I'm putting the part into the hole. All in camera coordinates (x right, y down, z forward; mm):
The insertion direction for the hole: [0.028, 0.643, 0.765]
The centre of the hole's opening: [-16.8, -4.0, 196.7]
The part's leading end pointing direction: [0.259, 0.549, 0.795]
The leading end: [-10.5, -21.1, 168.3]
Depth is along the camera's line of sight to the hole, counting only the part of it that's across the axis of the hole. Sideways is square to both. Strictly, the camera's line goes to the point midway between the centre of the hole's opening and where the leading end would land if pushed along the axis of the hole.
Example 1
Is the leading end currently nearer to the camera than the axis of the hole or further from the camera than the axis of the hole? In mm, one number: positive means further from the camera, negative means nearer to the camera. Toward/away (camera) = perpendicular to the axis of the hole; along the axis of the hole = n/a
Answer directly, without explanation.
-6.1
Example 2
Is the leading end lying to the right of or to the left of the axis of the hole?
right
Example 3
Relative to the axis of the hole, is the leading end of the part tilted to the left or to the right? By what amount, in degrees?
14 degrees right
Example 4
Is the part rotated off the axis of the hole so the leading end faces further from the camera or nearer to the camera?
further
